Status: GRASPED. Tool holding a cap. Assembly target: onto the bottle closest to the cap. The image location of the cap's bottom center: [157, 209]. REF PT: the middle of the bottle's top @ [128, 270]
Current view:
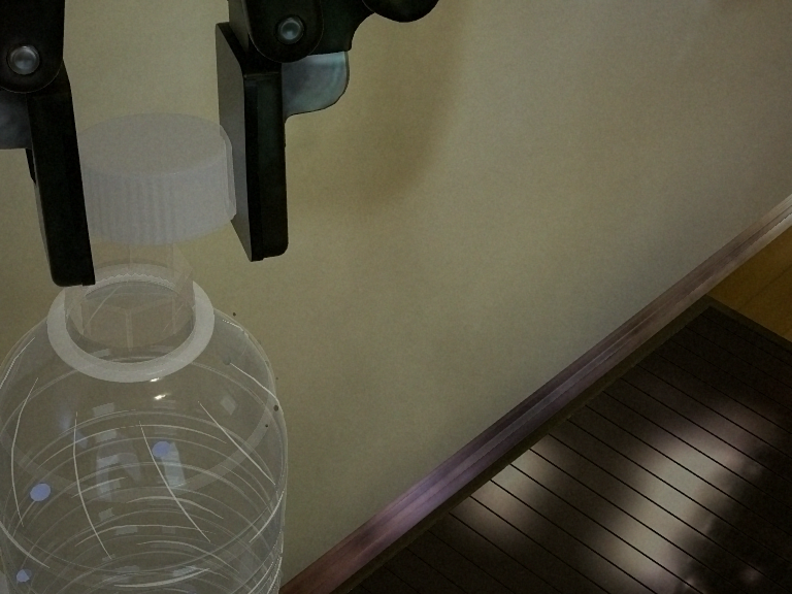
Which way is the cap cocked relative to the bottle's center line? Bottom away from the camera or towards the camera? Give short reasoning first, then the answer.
If it were straight, the cap would be seen about 50° from end-on
It's seen about 65° from end-on
Its rear end leans 65 - 50 = 15° away from the camera, so its bottom points towards the camera
Answer: towards
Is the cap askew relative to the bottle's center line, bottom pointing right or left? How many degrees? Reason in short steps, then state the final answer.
Bottom at [157, 209]
10 mm back along its center line: [152, 158]
If it were straight, that would be at [155, 165]
The difference has a component of 1.9 px left
At about 5.77 px/mm, that's 1.9 / 5.77 = 0.3 mm
Its rear end leans asin(0.3 / 10) = 2° that way, so its bottom points right
Answer: right, 2°
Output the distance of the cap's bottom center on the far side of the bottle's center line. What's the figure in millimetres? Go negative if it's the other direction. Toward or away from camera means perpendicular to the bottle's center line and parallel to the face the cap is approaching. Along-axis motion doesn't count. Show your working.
Bottom at [157, 209], bottle at [128, 270]
Gap along the axis ≈ 16.0 mm
Pushed straight on, it lands at [159, 275]
Its miss has a component of 5.9 px towards the camera
Scale that way ≈ 3.59 px/mm
Offset = 5.9 / 3.59 = 1.6 mm
Answer: -1.6
